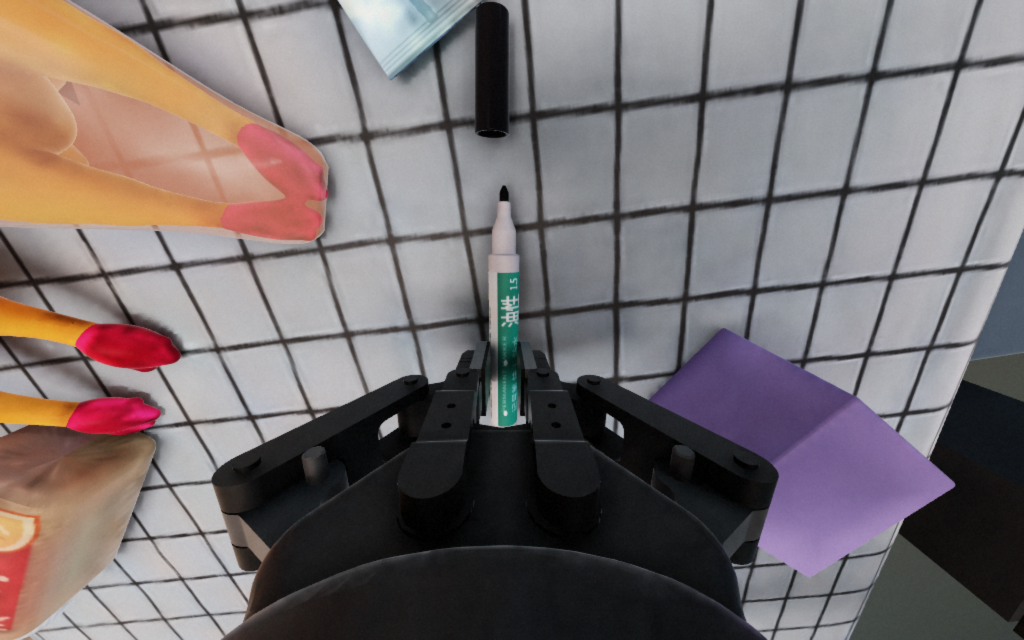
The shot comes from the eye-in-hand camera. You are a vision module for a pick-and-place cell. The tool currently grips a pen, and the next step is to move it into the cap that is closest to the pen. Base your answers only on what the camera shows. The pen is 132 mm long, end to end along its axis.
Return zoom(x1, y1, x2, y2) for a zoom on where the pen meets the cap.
zoom(390, 90, 580, 280)
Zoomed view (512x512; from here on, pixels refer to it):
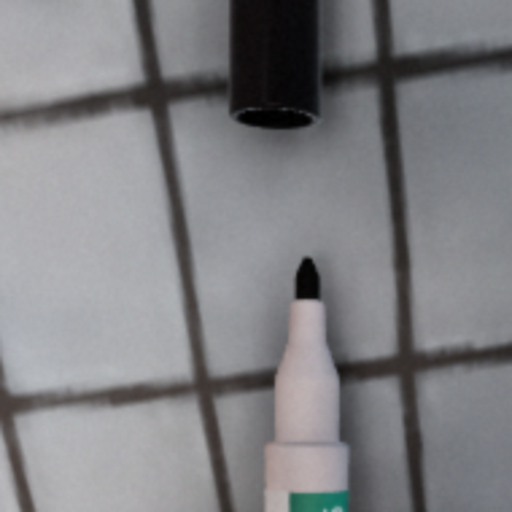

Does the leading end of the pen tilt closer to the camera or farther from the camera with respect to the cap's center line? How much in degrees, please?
farther, 6 degrees

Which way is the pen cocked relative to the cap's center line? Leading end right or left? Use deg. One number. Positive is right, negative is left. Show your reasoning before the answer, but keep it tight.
Leading end at (307, 258)
30 mm back along its center line: (307, 436)
If it were straight, that would be at (305, 434)
The difference has a component of 1.7 px right
At about 5.44 px/mm, that's 1.7 / 5.44 = 0.3 mm
Its rear end leans asin(0.3 / 30) = 1° that way, so its leading end points left
=> -1
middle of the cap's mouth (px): (275, 119)
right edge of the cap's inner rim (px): (312, 120)
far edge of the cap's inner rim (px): (275, 128)
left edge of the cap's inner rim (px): (237, 117)
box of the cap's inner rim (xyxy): [238, 109, 311, 128]
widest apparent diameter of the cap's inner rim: 73 px
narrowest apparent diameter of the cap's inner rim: 18 px
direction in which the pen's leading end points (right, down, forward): [0.01, -0.97, -0.24]
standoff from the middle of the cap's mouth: 20.3 mm
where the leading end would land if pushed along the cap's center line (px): (308, 122)
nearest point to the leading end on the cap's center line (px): (275, 256)
